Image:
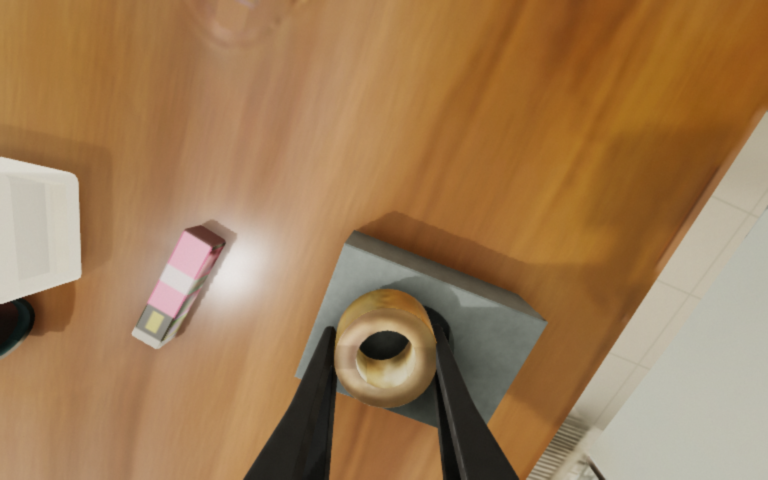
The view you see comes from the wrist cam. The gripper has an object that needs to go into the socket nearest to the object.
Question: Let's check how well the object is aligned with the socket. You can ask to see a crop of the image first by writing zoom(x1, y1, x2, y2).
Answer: zoom(240, 170, 520, 450)
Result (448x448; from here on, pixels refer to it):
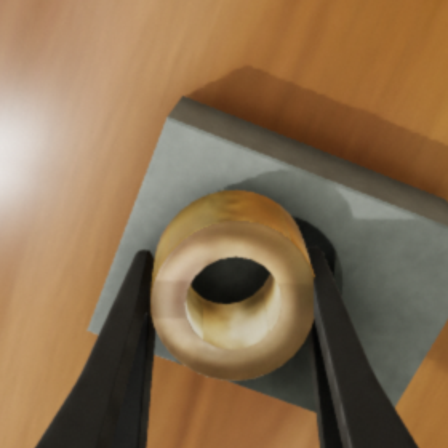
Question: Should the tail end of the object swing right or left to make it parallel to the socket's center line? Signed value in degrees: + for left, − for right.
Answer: 1
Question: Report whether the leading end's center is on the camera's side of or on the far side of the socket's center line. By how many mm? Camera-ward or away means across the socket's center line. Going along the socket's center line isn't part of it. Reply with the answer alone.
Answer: Camera's side, 8.6 mm
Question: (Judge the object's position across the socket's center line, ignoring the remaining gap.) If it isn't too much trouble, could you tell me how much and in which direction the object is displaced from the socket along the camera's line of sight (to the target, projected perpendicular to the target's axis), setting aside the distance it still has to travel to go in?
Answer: 8.6 mm toward the camera
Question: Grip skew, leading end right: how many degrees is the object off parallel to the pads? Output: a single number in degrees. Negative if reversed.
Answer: 0
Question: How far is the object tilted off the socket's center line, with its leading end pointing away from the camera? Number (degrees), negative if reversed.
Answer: 0
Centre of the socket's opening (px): (262, 289)
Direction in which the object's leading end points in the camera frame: [0.02, -0.23, 0.97]
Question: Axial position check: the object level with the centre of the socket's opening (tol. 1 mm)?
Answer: Yes
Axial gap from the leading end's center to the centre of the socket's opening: 0.9 mm
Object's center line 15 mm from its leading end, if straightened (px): (226, 297)
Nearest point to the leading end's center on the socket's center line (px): (262, 291)
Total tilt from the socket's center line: 1°
